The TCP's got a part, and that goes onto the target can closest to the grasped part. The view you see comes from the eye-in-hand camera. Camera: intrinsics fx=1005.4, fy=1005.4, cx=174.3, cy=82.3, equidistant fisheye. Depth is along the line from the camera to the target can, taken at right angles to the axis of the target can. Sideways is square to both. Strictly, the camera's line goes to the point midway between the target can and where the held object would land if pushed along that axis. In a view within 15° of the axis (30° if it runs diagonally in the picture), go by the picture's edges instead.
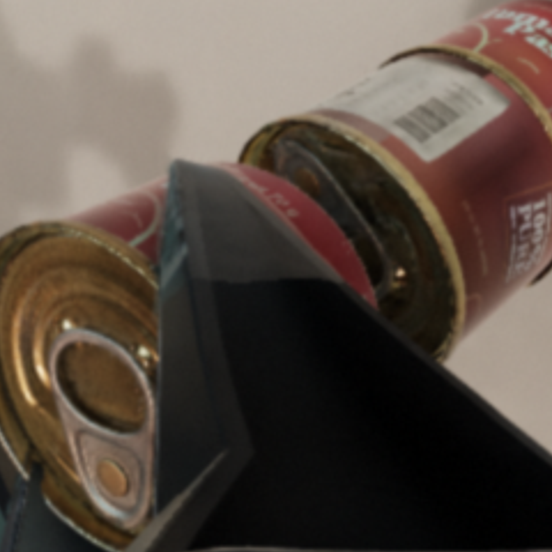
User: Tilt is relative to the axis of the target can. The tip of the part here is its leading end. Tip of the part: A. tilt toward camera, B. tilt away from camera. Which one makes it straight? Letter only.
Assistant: A
